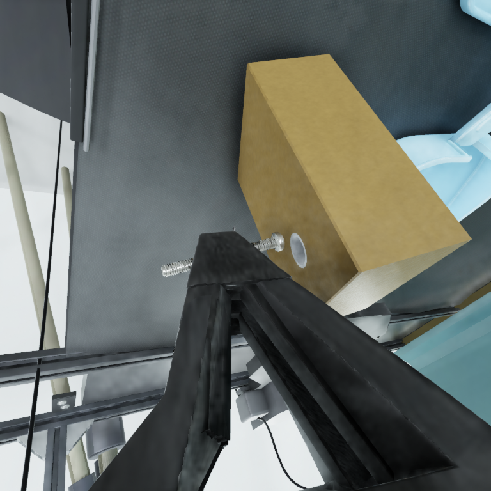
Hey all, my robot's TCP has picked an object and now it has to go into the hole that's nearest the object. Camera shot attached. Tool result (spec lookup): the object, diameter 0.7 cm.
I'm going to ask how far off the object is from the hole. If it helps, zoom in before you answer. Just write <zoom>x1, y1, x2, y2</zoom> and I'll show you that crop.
<zoom>250, 180, 350, 280</zoom>
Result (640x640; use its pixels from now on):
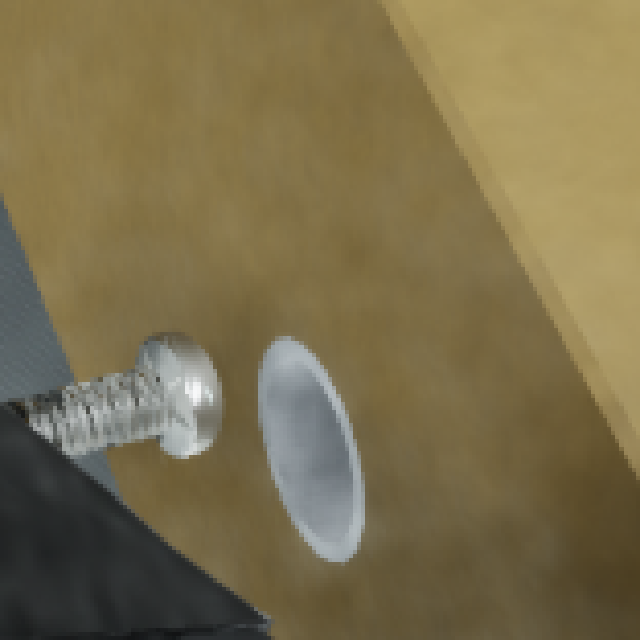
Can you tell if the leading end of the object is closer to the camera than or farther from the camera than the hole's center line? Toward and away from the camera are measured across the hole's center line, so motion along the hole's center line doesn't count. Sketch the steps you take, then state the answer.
Leading end at (206, 386), hole at (308, 450)
Gap along the axis ≈ 7.9 mm
Pushed straight in, it lands at (335, 353)
Its miss has a component of 50.6 px closer to the camera
Scale that way ≈ 6.71 px/mm
Offset = 50.6 / 6.71 = 7.5 mm
=> Closer
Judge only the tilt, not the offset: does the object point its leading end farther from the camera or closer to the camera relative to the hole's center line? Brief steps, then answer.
If it were straight, the object would be seen about 70° from end-on
It's seen about 65° from end-on
Its back end leans 70 - 65 = 5° closer to the camera, so its leading end points farther from the camera
=> Farther
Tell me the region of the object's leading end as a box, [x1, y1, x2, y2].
[177, 325, 236, 446]
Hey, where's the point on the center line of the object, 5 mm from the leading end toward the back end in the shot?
(125, 407)
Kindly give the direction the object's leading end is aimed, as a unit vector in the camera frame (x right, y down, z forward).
[0.92, -0.24, 0.30]
